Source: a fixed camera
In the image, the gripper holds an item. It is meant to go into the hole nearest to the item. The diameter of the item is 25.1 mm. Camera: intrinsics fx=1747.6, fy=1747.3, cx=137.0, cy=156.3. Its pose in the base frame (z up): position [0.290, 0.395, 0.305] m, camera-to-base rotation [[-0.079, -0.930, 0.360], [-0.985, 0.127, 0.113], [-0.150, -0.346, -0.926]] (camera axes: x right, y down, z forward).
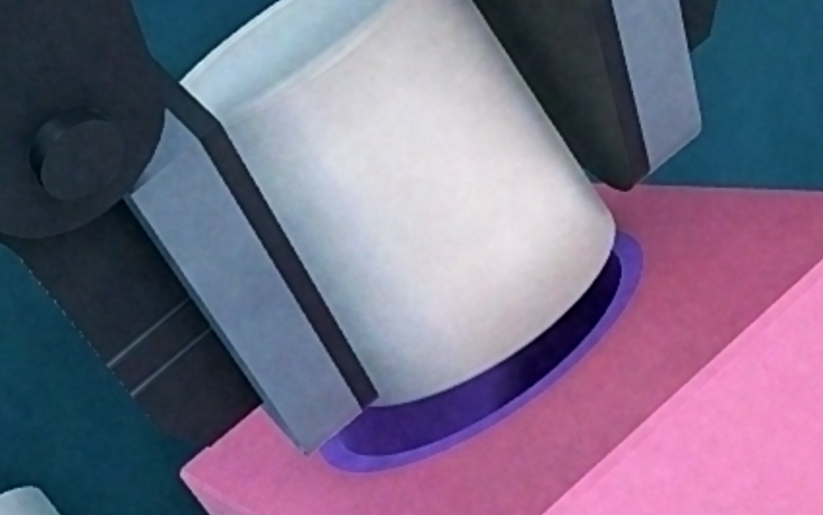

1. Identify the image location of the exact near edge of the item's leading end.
x=512, y=356

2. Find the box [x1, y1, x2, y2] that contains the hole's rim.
[338, 243, 621, 456]

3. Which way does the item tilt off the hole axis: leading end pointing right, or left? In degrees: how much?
left, 1.1 deg

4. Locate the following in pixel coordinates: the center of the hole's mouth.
x=475, y=345

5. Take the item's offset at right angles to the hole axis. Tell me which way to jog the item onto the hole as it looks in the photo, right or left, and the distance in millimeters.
Left, 1.8 millimeters

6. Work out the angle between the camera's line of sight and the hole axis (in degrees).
69.1 deg

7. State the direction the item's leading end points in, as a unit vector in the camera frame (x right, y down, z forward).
[0.57, 0.79, 0.22]

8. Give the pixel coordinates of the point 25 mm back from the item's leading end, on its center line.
x=294, y=42

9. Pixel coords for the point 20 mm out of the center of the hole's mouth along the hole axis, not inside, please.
x=329, y=141

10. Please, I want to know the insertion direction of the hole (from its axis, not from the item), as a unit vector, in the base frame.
[-0.72, -0.46, -0.52]

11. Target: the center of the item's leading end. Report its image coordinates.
x=471, y=301

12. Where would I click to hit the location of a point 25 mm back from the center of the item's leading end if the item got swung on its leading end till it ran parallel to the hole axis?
x=287, y=43

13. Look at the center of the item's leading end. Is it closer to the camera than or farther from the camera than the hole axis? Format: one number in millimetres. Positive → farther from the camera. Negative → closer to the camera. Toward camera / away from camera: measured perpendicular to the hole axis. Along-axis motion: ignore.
0.8

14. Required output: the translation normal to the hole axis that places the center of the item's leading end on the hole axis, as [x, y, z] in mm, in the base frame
[-1.2, 1.5, 0.4]

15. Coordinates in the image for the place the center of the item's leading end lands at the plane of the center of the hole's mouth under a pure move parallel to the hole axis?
x=491, y=329

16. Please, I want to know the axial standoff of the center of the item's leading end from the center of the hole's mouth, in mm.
2.9 mm

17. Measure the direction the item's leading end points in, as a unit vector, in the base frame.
[-0.70, -0.44, -0.56]
